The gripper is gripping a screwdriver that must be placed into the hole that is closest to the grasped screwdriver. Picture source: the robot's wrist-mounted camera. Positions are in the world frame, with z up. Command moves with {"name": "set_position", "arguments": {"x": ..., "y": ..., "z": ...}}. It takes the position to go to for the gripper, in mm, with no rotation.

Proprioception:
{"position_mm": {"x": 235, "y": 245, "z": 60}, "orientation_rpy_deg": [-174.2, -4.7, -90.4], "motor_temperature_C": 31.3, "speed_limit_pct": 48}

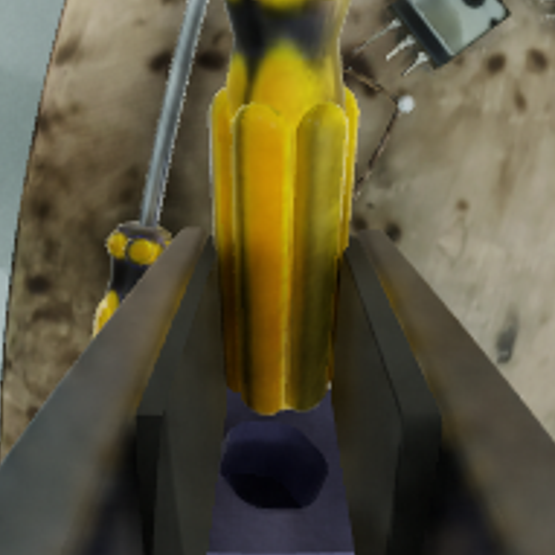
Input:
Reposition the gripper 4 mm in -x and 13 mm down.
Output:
{"name": "set_position", "arguments": {"x": 231, "y": 245, "z": 47}}
